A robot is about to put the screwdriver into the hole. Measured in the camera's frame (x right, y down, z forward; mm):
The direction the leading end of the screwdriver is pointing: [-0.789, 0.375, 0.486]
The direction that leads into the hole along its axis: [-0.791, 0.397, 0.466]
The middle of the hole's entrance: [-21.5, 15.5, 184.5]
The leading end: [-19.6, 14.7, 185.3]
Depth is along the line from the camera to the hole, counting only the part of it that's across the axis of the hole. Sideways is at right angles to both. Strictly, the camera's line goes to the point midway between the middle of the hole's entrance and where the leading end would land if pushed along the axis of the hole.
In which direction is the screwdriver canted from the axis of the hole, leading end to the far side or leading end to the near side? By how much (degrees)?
Far side, 1 deg
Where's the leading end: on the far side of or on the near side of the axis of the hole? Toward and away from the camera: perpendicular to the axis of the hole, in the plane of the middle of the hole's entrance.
Far side
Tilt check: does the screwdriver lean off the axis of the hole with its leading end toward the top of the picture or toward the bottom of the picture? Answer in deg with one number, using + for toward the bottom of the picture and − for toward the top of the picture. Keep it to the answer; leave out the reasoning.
-1
